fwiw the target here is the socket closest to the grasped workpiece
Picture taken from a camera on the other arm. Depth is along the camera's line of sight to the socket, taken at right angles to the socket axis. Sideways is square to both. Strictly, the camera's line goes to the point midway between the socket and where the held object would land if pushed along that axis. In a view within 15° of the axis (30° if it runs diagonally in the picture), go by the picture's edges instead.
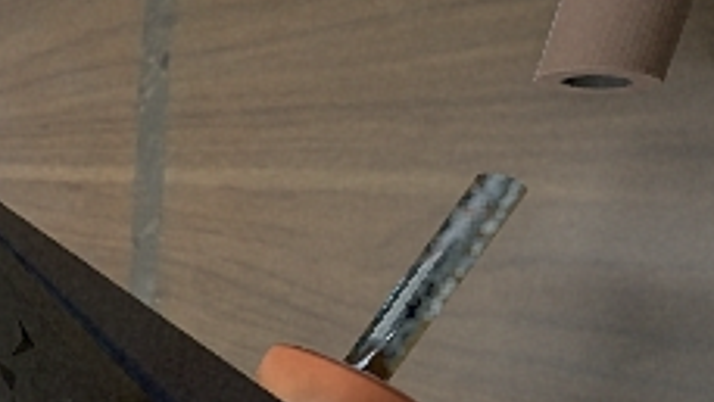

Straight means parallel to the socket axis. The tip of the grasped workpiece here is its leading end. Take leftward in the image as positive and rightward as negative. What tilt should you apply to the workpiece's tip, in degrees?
13°
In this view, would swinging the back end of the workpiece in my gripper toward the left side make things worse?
Yes
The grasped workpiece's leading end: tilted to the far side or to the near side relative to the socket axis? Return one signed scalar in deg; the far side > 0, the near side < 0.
15
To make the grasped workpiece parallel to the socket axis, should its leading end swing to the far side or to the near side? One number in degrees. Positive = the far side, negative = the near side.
-15
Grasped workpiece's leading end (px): (502,183)
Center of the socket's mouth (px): (595,82)
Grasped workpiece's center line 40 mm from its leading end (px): (383,346)
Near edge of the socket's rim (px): (598,75)
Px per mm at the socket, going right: 7.5
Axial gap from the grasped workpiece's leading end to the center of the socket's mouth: 21.4 mm
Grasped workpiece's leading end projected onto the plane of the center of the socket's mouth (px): (538,78)
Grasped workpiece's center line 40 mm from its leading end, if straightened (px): (438,369)
